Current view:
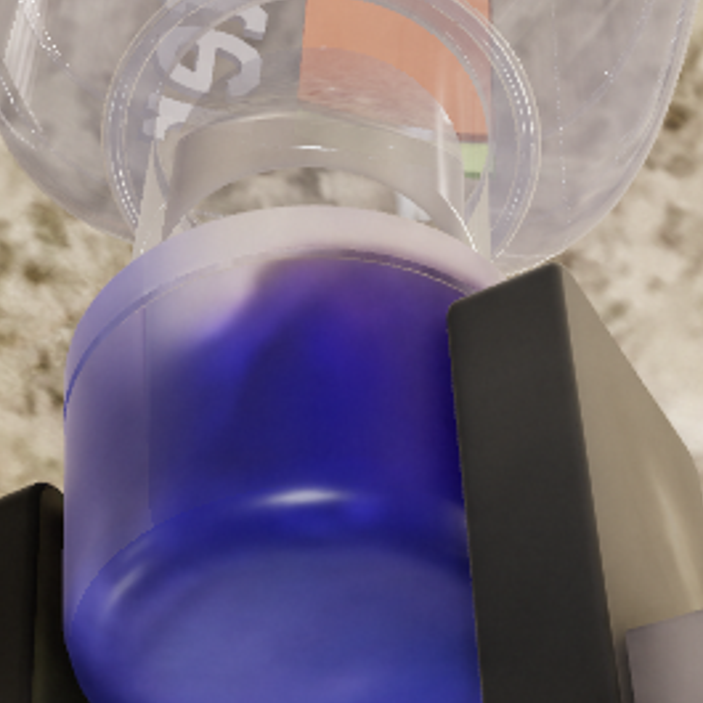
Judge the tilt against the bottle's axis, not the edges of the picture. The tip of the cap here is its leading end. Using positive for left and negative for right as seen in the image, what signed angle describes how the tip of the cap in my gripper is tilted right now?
6°
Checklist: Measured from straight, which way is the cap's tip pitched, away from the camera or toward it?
The tip is pitched 9° toward the camera.
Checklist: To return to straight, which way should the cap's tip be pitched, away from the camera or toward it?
The tip should be pitched 9° away from the camera.
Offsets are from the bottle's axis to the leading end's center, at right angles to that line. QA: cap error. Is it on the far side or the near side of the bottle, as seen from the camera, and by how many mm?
Near side, 3 mm
